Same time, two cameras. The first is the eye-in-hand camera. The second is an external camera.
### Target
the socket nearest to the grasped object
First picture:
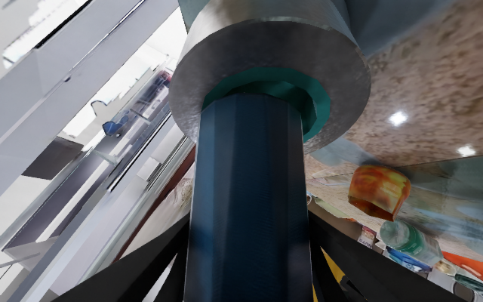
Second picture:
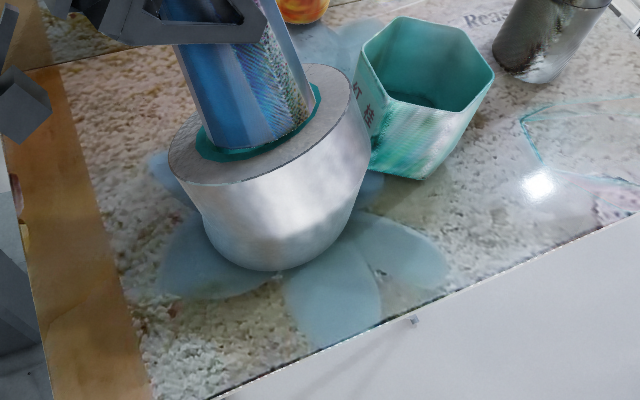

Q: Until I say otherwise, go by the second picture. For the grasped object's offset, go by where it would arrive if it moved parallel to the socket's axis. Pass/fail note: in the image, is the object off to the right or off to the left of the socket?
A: Off to the right

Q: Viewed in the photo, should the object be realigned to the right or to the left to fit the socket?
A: Left

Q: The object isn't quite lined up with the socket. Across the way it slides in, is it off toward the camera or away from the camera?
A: toward

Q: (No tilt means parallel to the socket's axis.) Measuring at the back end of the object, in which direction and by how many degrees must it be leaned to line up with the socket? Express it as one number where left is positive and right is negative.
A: +3.9°

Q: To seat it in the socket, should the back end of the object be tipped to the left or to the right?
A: left
